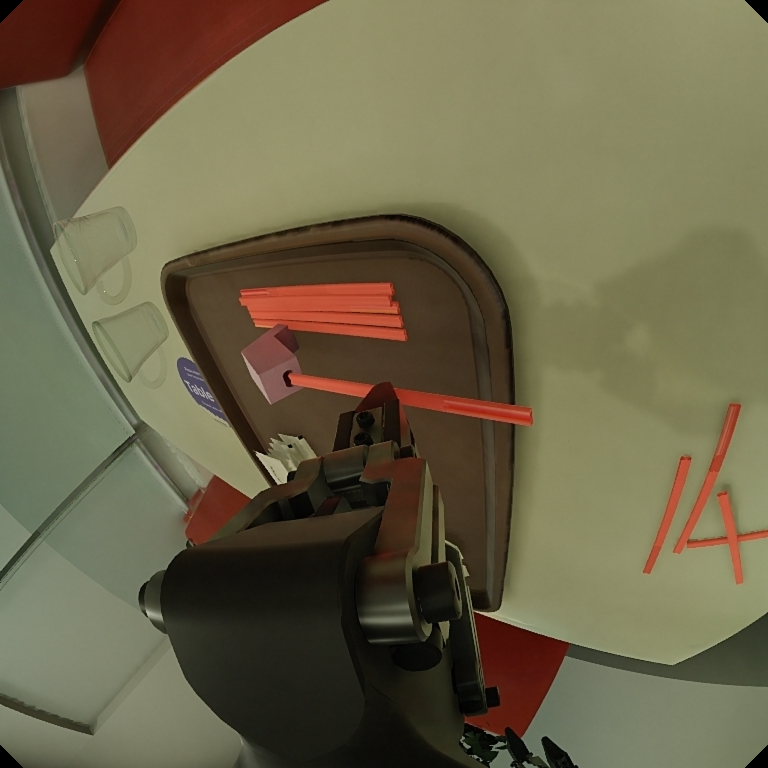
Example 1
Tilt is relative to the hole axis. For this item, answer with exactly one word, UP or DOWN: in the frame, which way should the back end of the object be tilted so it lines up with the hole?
DOWN
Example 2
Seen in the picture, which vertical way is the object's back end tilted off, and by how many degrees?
Up, 12°
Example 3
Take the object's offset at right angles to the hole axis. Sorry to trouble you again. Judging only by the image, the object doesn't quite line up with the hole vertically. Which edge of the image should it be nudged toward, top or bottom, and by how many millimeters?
Bottom, 2 mm
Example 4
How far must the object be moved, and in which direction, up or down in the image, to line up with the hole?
2 mm down
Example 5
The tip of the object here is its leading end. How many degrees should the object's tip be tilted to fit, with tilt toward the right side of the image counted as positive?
16°
